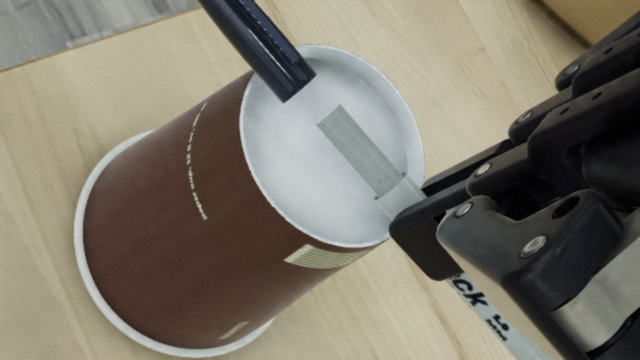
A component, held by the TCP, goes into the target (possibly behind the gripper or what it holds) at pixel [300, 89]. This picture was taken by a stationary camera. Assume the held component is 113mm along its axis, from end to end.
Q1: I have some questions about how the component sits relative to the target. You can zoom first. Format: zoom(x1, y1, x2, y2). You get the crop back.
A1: zoom(260, 0, 440, 180)
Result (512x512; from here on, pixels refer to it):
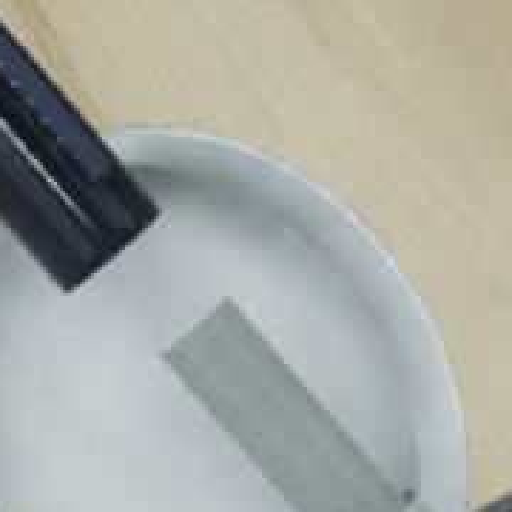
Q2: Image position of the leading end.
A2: (191, 324)
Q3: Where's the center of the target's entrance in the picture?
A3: (114, 254)
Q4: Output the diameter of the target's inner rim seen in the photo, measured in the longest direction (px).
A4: 109 px
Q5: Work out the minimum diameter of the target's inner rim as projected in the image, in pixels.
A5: 3 px
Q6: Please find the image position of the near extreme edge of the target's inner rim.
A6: (115, 255)
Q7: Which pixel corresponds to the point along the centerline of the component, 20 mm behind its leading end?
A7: (325, 478)
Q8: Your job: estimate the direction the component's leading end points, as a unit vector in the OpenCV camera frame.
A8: [-0.66, -0.75, -0.12]
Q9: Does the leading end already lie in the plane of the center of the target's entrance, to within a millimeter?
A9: No
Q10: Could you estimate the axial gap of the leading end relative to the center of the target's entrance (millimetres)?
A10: 10.1 mm
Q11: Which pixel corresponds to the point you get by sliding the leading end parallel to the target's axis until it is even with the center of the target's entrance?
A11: (123, 245)
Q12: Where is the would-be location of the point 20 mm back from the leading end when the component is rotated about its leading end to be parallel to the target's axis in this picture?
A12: (324, 479)
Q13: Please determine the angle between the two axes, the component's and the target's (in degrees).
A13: 0 degrees
